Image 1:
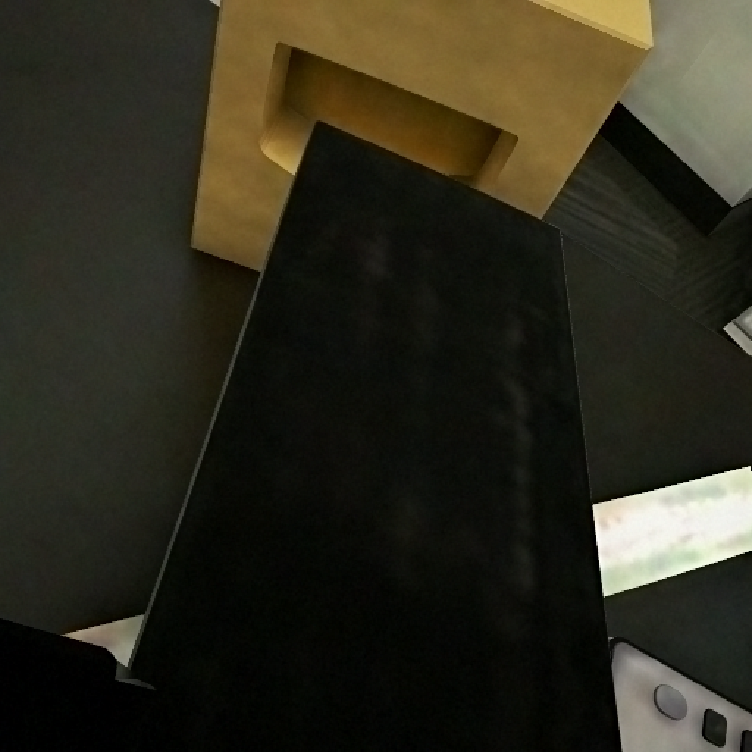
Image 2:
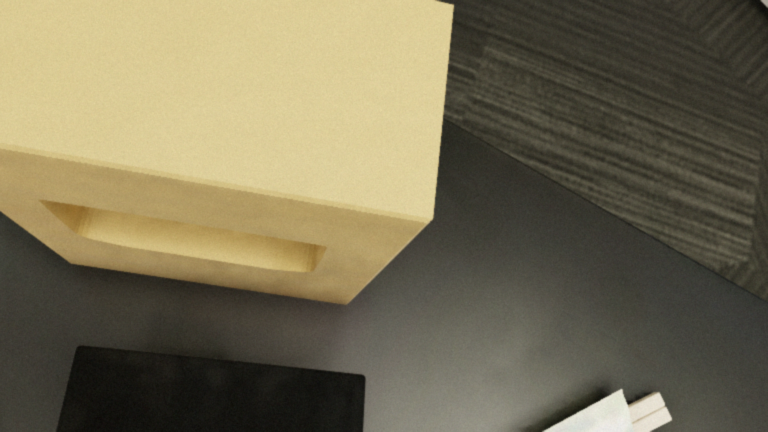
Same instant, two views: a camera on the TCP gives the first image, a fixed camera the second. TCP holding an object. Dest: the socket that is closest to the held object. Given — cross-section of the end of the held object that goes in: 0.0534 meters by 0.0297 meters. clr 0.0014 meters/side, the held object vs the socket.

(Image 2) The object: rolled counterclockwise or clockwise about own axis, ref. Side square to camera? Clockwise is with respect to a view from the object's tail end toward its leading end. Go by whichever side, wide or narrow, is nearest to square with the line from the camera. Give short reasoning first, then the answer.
Across its leading end, its midline runs from x=86, y=357 to x=349, y=381
Square to the camera, that would run from x=87, y=358 to x=350, y=380
So it's rolled about 2° clockwise
Answer: clockwise

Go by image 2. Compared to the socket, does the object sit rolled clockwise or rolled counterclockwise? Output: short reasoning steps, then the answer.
Across its leading end, its midline runs from x=86, y=357 to x=349, y=381
Matched to the socket, that would run from x=88, y=359 to x=351, y=379
So it's rolled about 5° clockwise
Answer: clockwise

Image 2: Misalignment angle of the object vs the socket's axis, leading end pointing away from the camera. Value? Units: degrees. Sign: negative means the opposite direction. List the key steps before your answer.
If it were straight, the object would be seen about 88° from end-on
It's seen about 81° from end-on
Its tail end leans 88 - 81 = 7° toward the camera, so its leading end points away from the camera
Answer: +7

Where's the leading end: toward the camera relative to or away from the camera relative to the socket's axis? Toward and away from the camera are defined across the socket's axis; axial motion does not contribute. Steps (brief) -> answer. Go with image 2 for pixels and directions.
Image 2: leading end at x=224, y=369, socket at x=194, y=242
Image 1: leading end at x=413, y=229, socket at x=379, y=148
Let g be the gap along the axis, d the offset away from image 2's camera, and s the offset to the right in image 2
s ≈ 11.5 mm
In image 2 it looks 24.7 mm out along the axis: 0.98 g + 0.22 d - 0.01 s = 24.7
In image 1 it looks 13.0 mm out along the axis: 0.58 g + 0.81 d + 0.09 s = 13.0
Solving: g = 26.2 mm, d = -4.0 mm
Answer: toward

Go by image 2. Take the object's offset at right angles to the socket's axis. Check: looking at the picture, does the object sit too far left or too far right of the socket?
Too far right

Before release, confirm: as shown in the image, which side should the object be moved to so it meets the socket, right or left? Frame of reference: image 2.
Left

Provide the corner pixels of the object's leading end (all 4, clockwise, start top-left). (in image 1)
x=317, y=115, x=562, y=225, x=490, y=321, x=272, y=233

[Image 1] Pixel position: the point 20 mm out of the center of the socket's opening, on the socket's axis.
x=362, y=201

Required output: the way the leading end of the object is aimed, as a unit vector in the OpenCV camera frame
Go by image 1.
[0.11, -0.72, 0.69]

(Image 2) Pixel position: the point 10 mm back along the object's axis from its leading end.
x=217, y=420

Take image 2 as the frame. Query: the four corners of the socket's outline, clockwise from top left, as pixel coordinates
x=36, y=198, x=327, y=246, x=313, y=275, x=80, y=239

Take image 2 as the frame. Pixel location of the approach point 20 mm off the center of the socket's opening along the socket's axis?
x=174, y=332

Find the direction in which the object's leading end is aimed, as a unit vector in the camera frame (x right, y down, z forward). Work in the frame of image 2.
[0.04, -0.92, 0.40]

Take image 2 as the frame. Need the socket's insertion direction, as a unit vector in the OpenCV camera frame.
[0.12, -0.95, 0.30]

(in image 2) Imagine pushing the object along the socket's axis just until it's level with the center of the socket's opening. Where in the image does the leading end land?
x=248, y=248

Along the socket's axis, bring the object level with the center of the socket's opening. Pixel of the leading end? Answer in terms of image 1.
x=431, y=156
